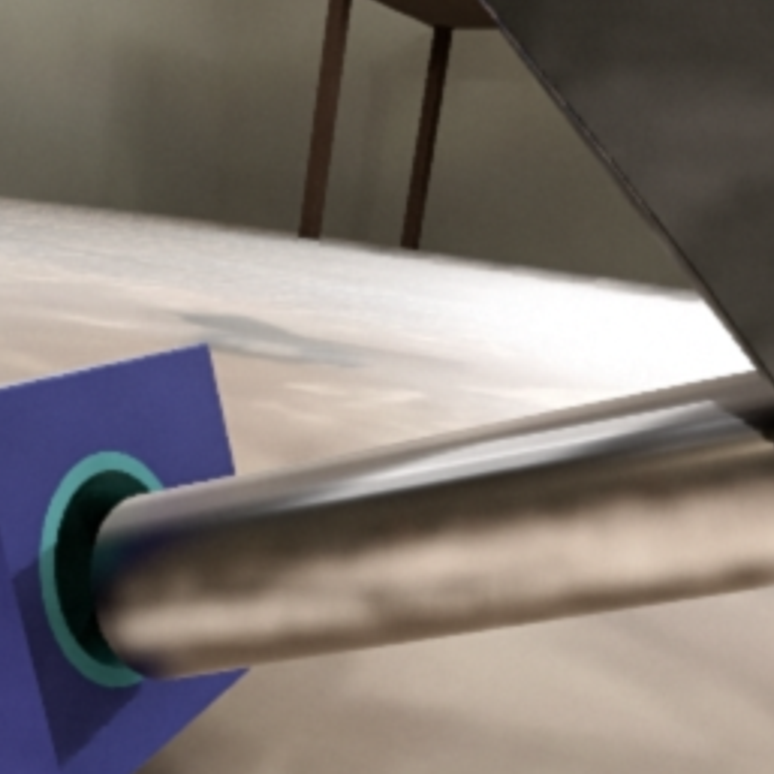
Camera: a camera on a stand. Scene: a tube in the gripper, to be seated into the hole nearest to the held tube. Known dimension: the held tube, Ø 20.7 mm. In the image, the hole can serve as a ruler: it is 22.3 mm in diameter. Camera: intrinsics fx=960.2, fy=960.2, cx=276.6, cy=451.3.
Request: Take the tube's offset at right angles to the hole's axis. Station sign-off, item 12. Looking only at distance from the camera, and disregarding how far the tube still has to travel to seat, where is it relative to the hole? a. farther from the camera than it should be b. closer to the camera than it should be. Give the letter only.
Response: a

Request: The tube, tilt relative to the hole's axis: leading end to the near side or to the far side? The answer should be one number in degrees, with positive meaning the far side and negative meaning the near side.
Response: 6

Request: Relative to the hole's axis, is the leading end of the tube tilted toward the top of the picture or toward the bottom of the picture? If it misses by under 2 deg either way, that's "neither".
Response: Down

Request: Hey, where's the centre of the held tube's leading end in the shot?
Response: (155, 586)

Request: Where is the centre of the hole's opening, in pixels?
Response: (120, 567)

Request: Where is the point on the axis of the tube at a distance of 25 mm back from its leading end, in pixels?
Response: (344, 552)

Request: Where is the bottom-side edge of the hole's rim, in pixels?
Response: (125, 667)

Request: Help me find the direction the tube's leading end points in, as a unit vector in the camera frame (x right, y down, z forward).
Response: [-0.82, 0.21, 0.54]

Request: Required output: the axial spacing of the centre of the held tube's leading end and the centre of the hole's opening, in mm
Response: 4

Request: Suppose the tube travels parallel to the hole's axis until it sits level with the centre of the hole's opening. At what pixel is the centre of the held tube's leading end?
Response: (126, 588)
